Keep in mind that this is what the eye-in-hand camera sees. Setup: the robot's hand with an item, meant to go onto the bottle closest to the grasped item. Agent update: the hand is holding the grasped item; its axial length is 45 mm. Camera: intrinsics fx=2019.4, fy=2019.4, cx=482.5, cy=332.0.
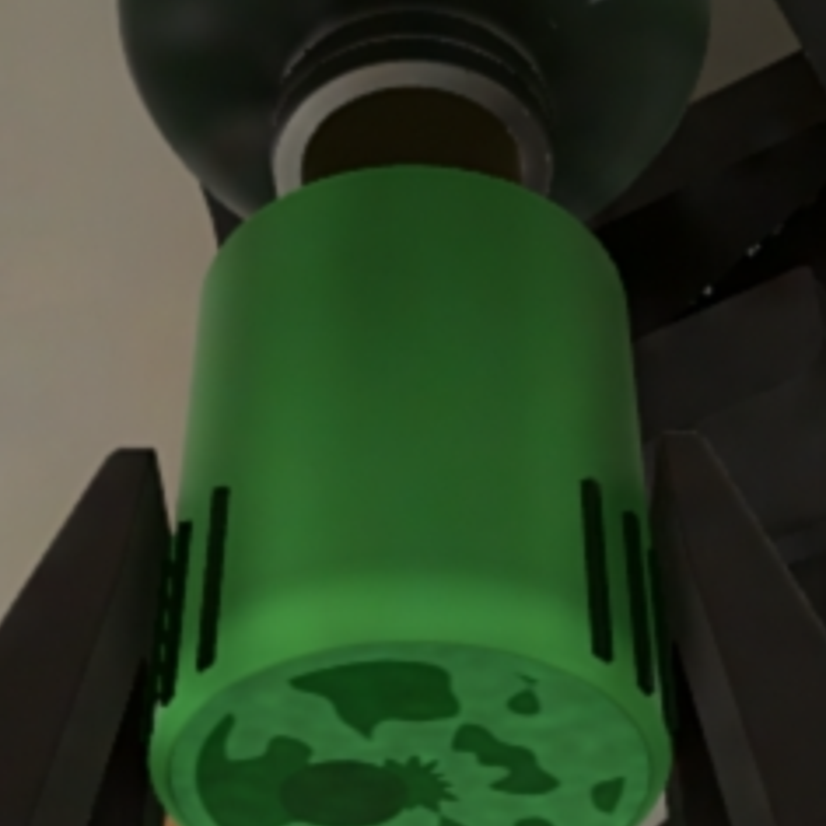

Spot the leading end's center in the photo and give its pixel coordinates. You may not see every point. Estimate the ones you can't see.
(413, 323)

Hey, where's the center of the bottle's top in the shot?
(412, 183)

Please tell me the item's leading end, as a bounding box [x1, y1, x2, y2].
[198, 162, 626, 461]

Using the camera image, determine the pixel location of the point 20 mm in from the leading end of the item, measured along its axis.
(412, 505)

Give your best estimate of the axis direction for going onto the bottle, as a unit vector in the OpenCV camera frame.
[-0.02, -0.65, 0.76]

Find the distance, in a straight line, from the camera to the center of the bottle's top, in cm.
18.5 cm

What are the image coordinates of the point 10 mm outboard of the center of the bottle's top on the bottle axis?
(411, 251)

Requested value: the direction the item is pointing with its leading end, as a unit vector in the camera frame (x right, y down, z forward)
[-0.02, -0.72, 0.70]

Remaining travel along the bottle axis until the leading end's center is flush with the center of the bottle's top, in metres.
0.017 m

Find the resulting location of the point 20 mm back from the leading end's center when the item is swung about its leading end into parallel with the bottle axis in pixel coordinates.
(410, 489)

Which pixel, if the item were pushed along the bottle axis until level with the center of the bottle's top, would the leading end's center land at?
(415, 201)

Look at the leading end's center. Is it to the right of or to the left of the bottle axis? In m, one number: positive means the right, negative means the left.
0.000

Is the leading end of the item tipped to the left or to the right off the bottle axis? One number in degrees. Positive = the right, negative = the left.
0

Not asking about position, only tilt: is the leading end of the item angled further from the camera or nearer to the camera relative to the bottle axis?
nearer

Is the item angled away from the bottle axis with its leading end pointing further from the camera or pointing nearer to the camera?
nearer

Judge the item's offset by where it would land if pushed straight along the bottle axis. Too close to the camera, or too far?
Too far.

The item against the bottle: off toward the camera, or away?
away
